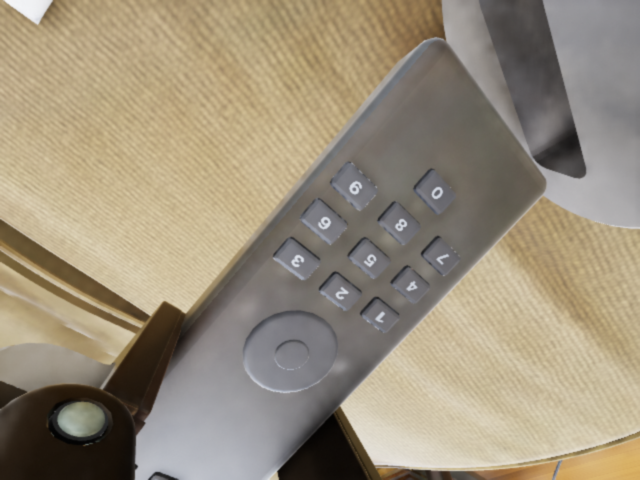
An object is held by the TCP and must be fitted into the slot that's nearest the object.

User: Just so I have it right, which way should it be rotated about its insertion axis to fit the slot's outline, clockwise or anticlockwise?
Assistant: Clockwise

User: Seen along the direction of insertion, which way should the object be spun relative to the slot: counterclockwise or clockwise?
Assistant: It should be spun clockwise.

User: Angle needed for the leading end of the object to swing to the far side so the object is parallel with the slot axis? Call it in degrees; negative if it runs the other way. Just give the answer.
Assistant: -12

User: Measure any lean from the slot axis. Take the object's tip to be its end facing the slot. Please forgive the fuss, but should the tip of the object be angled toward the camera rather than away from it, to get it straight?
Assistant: Yes

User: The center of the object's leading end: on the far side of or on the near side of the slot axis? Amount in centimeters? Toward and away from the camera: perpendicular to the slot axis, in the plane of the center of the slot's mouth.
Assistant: 0.0 cm

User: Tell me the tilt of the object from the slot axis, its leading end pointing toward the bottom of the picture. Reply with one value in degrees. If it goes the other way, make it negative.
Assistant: -16

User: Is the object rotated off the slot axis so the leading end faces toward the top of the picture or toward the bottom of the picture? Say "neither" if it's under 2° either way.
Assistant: up

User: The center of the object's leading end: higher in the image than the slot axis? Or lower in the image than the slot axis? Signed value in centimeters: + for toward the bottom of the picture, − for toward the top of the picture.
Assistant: 0.0

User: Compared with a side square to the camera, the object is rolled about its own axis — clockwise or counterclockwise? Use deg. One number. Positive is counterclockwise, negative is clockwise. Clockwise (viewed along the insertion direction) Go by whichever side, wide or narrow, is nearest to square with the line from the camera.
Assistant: -26

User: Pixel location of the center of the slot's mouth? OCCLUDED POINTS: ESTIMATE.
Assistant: (532, 86)

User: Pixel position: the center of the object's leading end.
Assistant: (480, 119)

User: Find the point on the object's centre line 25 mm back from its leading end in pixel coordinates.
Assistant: (406, 201)

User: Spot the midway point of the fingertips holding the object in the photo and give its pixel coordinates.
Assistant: (235, 377)

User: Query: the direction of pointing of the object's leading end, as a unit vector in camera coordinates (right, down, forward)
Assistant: [0.66, -0.75, -0.10]

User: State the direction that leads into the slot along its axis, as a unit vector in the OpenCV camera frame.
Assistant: [0.82, -0.50, -0.29]

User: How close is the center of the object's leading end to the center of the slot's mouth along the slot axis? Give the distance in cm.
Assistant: 1.1 cm

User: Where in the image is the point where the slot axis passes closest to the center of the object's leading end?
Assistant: (481, 118)

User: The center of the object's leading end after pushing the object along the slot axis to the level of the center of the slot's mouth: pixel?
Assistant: (531, 86)

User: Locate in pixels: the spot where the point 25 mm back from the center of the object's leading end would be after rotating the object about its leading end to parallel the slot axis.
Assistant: (385, 179)
